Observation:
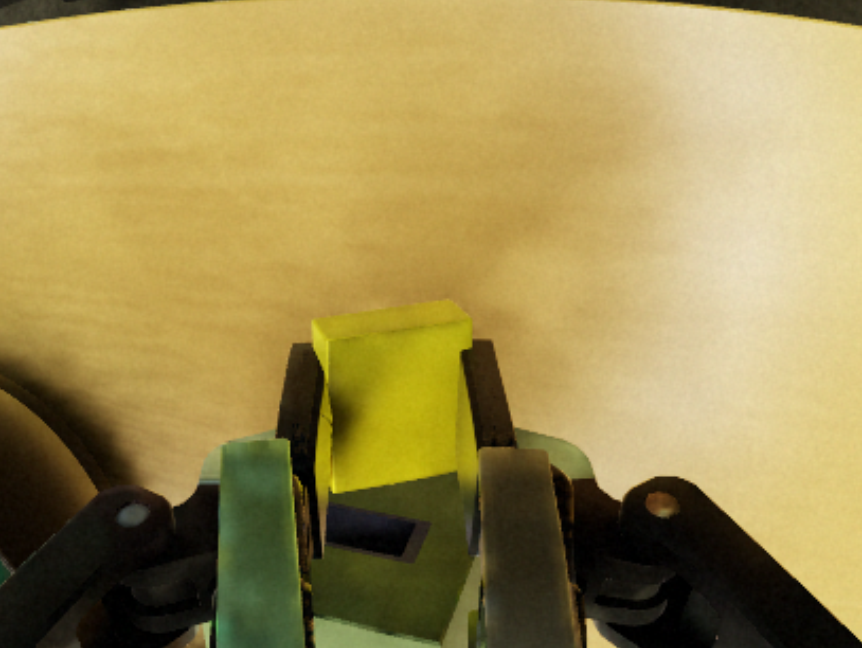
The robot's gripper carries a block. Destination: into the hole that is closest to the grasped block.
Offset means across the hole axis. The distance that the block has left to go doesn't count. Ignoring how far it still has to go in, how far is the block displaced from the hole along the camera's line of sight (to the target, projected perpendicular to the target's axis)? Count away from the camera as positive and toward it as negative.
-6.0 mm
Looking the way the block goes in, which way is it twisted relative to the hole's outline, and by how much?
Counterclockwise, 35.5°
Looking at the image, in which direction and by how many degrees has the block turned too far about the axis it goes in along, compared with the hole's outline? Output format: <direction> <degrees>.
counterclockwise 35.5
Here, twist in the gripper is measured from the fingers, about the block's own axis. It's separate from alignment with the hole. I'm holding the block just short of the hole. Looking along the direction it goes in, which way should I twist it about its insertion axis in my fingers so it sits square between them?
Clockwise
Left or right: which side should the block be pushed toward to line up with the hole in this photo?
left
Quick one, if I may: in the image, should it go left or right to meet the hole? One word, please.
left
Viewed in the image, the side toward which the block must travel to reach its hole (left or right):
Left
